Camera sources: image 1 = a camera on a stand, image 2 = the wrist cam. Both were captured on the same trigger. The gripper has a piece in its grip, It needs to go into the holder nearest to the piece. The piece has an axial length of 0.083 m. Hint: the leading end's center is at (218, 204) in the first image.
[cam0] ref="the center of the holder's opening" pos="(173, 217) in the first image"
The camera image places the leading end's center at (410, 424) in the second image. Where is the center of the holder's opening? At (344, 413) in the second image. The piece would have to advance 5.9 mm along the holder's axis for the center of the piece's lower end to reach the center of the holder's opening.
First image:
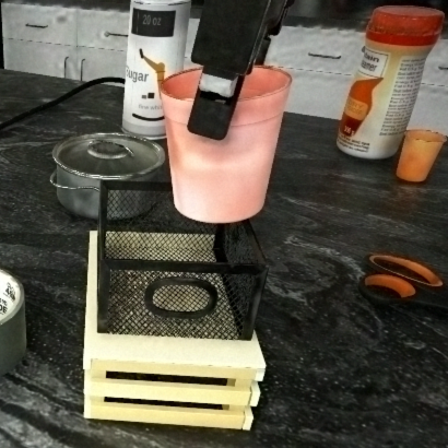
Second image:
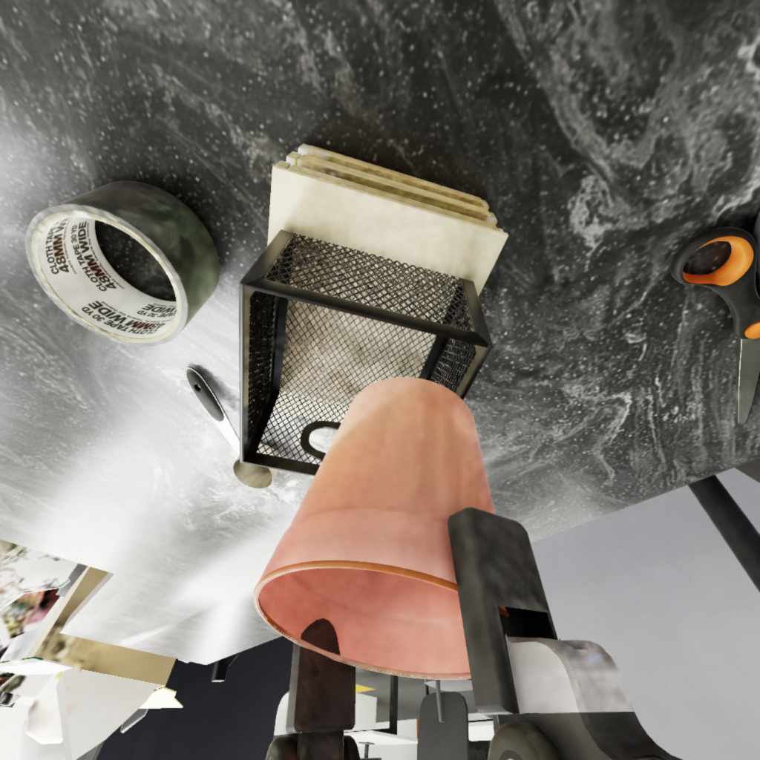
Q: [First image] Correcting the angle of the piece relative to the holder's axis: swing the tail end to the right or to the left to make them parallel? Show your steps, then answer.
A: Leading end at (218, 204)
30 mm back along its center line: (219, 163)
If it were straight, that would be at (225, 163)
The difference has a component of 5.6 px to the left
At about 1.63 px/mm, that's 5.6 / 1.63 = 3.4 mm
Its tail end leans asin(3.4 / 30) = 7° that way, so its leading end points to the right
Answer: right
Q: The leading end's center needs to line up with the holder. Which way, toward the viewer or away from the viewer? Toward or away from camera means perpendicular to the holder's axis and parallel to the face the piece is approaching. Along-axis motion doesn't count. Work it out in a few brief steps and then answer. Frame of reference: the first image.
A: The first image: leading end at (218, 204), holder at (173, 217)
The second image: leading end at (410, 424), holder at (344, 413)
Let g be the gap along the axis, d the offset away from the first image's camera, and s the offset to the right in the first image
s ≈ 27.0 mm
In the first image it looks 11.5 mm out along the axis: 0.88 g + 0.47 d - 0.02 s = 11.5
In the second image it looks -0.2 mm out along the axis: 0.73 g - 0.66 d + 0.18 s = -0.2
Solving: g = 6.0 mm, d = 14.3 mm
Answer: toward
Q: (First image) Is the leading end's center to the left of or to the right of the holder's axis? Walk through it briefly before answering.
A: Leading end at (218, 204), holder at (173, 217)
Gap along the axis ≈ 5.9 mm
Pushed straight in, it lands at (216, 212)
Its miss has a component of 41.5 px to the right
Scale that way ≈ 1.54 px/mm
Offset = 41.5 / 1.54 = 26.9 mm
Answer: right
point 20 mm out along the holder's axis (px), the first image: (177, 190)
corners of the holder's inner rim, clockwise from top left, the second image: (243, 286), (488, 346), (407, 493), (242, 461)
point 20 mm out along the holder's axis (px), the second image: (339, 447)
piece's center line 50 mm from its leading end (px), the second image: (396, 525)
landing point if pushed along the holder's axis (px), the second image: (410, 414)
